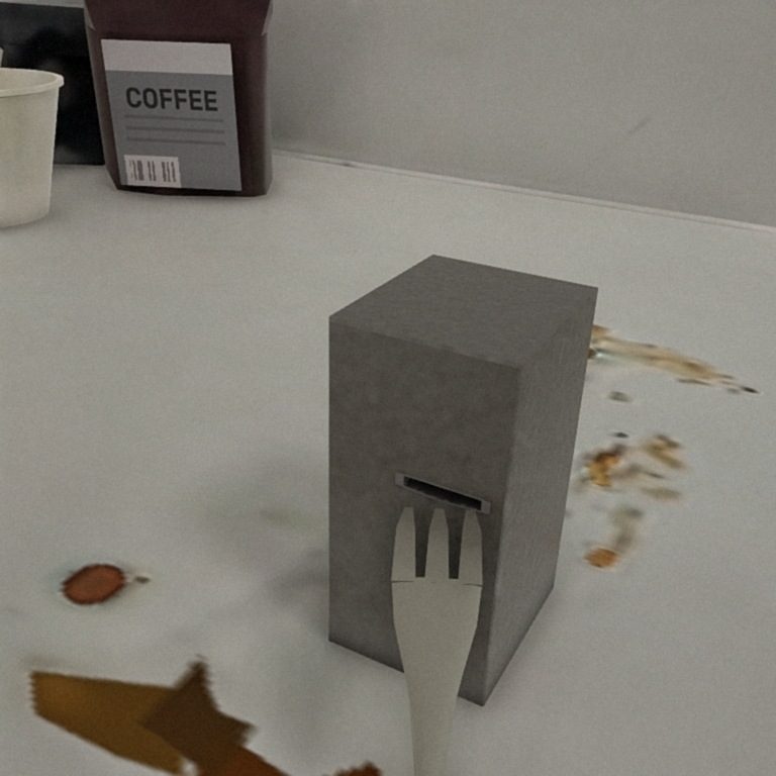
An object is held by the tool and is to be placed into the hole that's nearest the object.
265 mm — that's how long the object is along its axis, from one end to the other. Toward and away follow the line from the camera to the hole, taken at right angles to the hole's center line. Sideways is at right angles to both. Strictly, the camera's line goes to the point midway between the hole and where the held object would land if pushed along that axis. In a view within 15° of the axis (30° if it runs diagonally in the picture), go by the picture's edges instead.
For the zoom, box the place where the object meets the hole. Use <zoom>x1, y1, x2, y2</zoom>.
<zoom>160, 346, 590, 776</zoom>
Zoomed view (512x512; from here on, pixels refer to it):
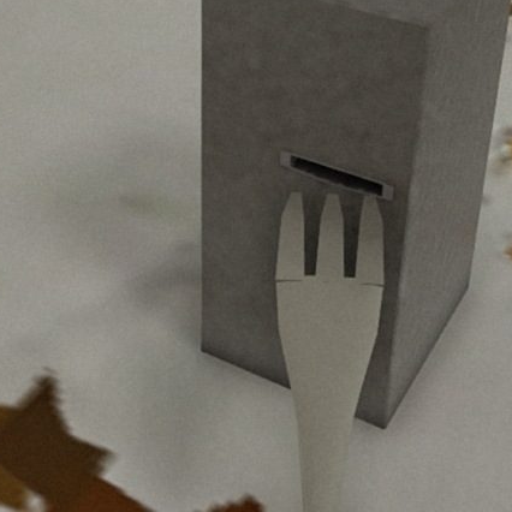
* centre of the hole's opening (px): (335, 176)
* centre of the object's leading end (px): (332, 197)
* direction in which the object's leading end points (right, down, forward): [0.07, -0.63, 0.77]
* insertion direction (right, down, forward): [0.48, -0.38, 0.79]
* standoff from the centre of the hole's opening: 4.9 mm
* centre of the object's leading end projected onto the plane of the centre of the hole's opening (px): (346, 181)
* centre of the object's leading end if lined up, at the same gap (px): (321, 191)
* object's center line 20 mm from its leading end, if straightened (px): (271, 267)
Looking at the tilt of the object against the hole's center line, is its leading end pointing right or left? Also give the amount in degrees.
left, 27 degrees
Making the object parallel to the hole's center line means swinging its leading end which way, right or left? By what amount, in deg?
right, 27 degrees
